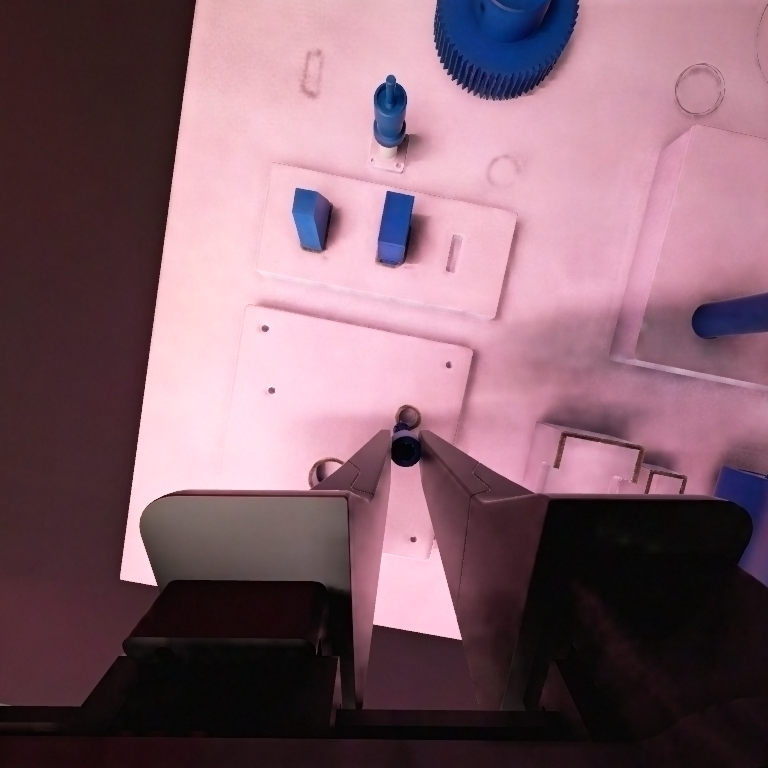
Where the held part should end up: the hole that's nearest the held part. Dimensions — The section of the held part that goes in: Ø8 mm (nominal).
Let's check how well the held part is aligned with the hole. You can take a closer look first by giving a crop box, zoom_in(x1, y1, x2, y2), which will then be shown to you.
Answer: zoom_in(340, 370, 440, 470)
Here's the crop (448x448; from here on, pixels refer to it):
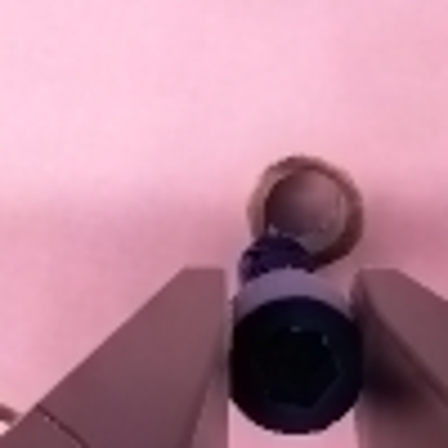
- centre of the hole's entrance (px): (305, 212)
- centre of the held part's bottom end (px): (275, 269)
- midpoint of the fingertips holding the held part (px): (276, 322)
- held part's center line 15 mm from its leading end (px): (284, 315)
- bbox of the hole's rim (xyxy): [262, 170, 348, 255]
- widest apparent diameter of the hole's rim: 86 px
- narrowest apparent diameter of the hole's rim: 84 px
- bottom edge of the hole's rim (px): (305, 255)
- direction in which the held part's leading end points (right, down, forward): [0.00, -0.13, 0.99]

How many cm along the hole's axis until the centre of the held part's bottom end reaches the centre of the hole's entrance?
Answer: Can't tell exactly when looking along the axis: roughly 0.00 to 1.20 cm. A look from the side would settle it.
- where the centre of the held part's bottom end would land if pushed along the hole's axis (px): (274, 265)

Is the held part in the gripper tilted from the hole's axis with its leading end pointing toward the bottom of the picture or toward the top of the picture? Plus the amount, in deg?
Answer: up, 3 deg

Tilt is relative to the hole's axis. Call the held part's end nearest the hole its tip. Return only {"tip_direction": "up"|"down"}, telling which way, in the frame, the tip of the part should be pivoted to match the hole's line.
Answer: {"tip_direction": "down"}

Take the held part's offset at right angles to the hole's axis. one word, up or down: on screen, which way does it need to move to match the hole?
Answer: up

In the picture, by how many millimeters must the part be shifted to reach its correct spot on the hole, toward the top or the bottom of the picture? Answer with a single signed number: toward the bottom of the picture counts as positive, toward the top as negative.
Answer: -5.8 mm
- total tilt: 3 deg
